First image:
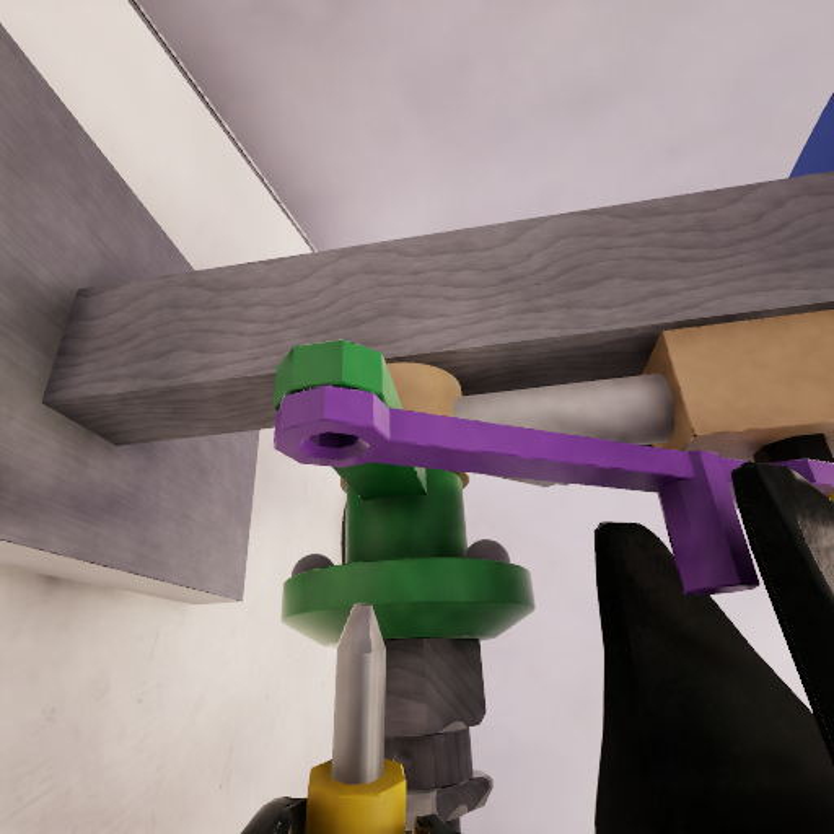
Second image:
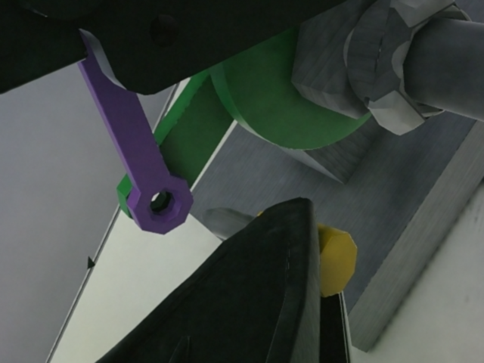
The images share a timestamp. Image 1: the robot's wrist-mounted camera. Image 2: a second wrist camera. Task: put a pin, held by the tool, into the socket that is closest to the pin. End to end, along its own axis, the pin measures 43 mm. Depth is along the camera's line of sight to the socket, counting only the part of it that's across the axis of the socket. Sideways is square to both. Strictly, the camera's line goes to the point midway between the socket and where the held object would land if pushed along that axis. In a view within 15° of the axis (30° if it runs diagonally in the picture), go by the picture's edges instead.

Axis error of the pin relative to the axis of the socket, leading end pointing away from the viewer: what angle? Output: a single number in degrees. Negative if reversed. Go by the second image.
-3
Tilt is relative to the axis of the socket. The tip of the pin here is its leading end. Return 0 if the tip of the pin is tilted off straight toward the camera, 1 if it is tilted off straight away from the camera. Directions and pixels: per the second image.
0
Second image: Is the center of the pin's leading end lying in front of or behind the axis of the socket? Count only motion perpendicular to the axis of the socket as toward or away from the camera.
In front
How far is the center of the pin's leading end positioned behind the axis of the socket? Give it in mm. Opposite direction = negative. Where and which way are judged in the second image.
-4.2
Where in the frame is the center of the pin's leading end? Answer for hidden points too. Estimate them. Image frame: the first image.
(362, 604)
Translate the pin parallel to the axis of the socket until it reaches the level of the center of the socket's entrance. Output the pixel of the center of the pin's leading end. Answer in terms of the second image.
(166, 184)
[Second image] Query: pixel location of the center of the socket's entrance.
(164, 205)
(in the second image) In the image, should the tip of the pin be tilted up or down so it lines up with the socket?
up
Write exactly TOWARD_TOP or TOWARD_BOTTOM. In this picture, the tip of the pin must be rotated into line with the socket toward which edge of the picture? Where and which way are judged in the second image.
TOWARD_TOP
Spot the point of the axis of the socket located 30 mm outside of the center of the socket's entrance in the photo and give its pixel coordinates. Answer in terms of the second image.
(214, 248)
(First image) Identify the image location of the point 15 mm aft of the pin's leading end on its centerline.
(359, 716)
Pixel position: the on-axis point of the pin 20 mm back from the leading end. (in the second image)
(258, 235)
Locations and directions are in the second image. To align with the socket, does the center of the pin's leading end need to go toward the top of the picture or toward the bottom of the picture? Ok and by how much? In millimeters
4.9 mm down
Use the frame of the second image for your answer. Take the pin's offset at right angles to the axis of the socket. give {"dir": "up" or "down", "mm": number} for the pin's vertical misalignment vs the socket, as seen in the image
{"dir": "up", "mm": 4.9}
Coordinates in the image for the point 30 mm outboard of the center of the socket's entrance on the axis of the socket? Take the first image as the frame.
(327, 652)
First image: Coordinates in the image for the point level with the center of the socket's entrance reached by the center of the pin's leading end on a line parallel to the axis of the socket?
(363, 456)
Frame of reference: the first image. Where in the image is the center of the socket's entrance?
(334, 446)
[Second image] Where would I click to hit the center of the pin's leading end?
(204, 215)
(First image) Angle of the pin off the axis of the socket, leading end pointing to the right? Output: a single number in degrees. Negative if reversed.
1
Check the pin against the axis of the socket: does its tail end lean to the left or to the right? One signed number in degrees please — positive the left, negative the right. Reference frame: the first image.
1
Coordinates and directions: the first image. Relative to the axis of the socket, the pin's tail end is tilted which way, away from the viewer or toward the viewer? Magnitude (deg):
12° away
